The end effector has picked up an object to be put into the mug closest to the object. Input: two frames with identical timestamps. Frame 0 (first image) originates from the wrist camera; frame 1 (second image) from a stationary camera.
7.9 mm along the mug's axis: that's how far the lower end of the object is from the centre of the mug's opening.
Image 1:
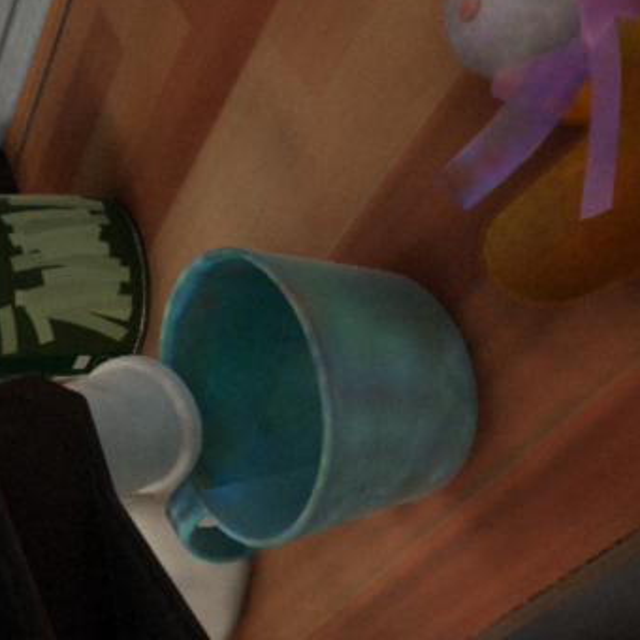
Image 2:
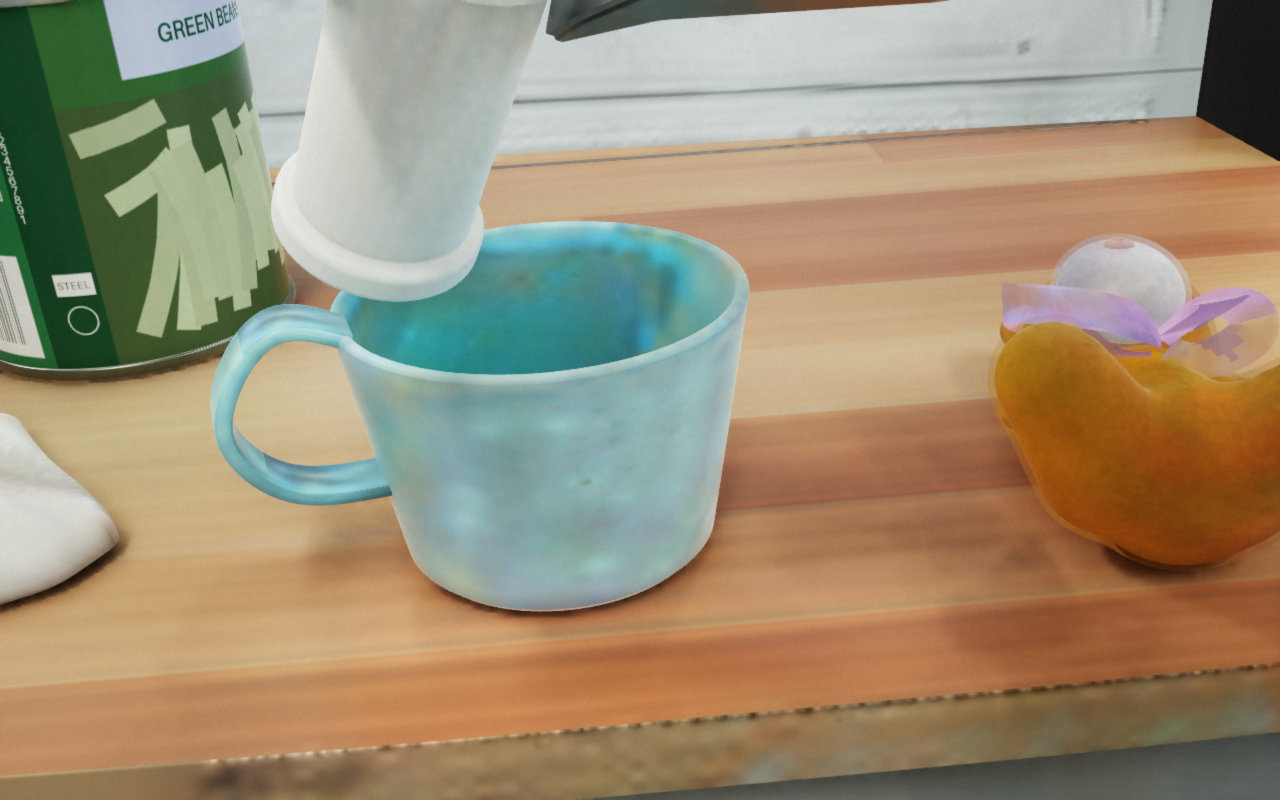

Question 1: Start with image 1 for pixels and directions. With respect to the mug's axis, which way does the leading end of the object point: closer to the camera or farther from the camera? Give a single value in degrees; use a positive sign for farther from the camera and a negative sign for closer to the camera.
30
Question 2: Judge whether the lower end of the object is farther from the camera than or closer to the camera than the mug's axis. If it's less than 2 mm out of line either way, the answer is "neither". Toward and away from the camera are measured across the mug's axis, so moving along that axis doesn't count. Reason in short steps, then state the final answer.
Image 1: leading end at [142, 421], mug at [229, 392]
Image 2: leading end at [376, 228], mug at [539, 288]
Let g be the gap along the axis, d the offset away from image 1's camera, and s the offset downward in image 1
s ≈ 4.5 mm
In image 1 it looks 19.3 mm out along the axis: 0.84 g + 0.54 d - 0.01 s = 19.3
In image 2 it looks -22.4 mm across the axis (right is positive): -0.85 d - 0.53 s = -22.4
Solving: g = 7.9 mm, d = 23.5 mm
So: Farther
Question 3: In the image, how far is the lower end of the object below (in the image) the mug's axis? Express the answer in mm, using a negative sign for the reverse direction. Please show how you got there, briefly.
Leading end at [142, 421], mug at [229, 392]
Gap along the axis ≈ 7.9 mm
Pushed straight in, it lands at [174, 418]
Its miss has a component of 21.7 px down in the image
Scale that way ≈ 4.85 px/mm
Offset = 21.7 / 4.85 = 4.5 mm
So: 4.5
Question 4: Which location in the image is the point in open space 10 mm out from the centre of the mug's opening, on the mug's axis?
[185, 395]
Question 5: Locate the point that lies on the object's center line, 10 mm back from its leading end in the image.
[118, 430]
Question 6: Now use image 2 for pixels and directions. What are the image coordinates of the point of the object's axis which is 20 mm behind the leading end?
[405, 119]
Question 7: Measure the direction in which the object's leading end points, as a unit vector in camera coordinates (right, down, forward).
[-0.34, 0.62, 0.71]
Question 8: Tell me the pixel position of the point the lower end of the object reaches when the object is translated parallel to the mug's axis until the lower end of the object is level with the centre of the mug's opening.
[384, 280]
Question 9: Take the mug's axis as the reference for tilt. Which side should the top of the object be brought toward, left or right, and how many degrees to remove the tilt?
Left, 18°
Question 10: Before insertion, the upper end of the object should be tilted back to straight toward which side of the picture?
Left
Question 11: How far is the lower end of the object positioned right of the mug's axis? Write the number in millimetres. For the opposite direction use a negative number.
-21.8
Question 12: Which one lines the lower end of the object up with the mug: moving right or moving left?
Right
